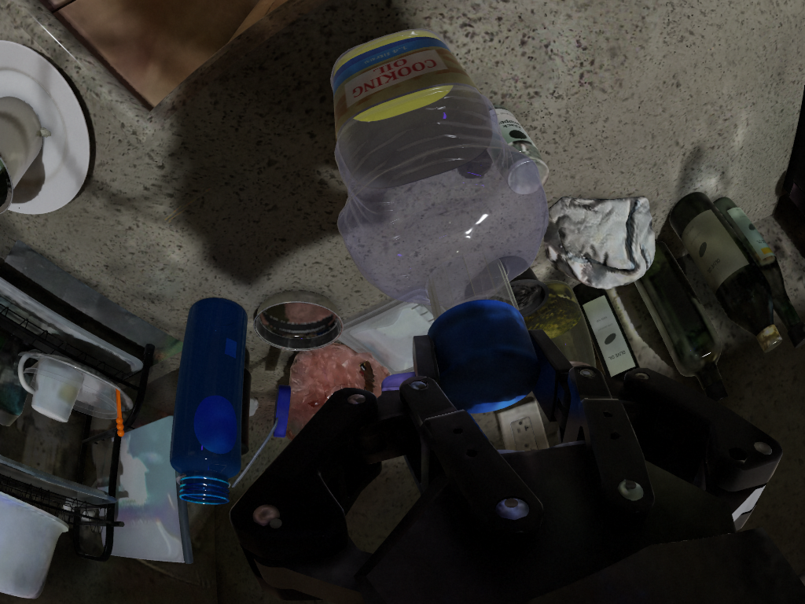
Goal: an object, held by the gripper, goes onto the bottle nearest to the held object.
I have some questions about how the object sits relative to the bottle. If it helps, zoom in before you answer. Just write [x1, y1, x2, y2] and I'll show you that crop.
[380, 240, 570, 430]
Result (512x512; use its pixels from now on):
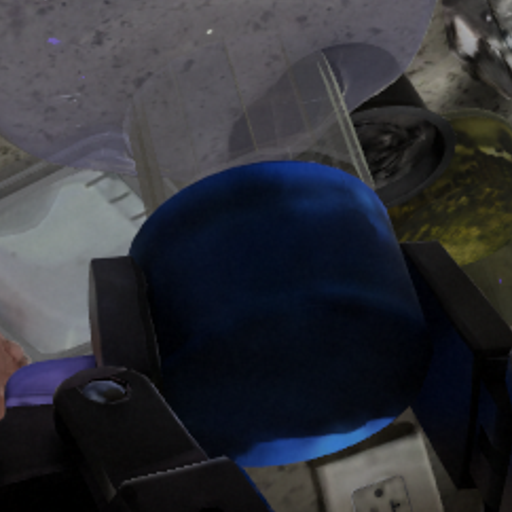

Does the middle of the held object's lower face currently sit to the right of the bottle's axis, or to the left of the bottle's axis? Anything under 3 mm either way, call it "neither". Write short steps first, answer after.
Leading end at (258, 251), bottle at (263, 216)
Gap along the axis ≈ 5.7 mm
Pushed straight on, it lands at (249, 221)
Its miss has a component of 15.0 px to the left
Scale that way ≈ 6.36 px/mm
Offset = 15.0 / 6.36 = 2.4 mm
Final answer: neither

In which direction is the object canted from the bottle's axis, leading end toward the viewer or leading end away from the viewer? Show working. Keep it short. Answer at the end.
Leading end at (258, 251)
20 mm back along its center line: (283, 357)
If it were straight, that would be at (288, 366)
The difference has a component of 8.5 px toward the viewer
At about 2.76 px/mm, that's 8.5 / 2.76 = 3.1 mm
Its back end leans asin(3.1 / 20) = 9° that way, so its leading end points away from the viewer
Final answer: Away

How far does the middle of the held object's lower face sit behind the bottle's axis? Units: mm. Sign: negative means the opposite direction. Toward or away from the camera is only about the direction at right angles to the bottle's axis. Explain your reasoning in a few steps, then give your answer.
Leading end at (258, 251), bottle at (263, 216)
Gap along the axis ≈ 5.7 mm
Pushed straight on, it lands at (249, 221)
Its miss has a component of 0.9 px away from the viewer
Scale that way ≈ 3.3 px/mm
Offset = 0.9 / 3.3 = 0.3 mm
Final answer: 0.3
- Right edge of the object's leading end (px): (388, 216)
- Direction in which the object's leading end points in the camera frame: [-0.07, -0.71, 0.70]
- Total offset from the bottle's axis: 2.4 mm
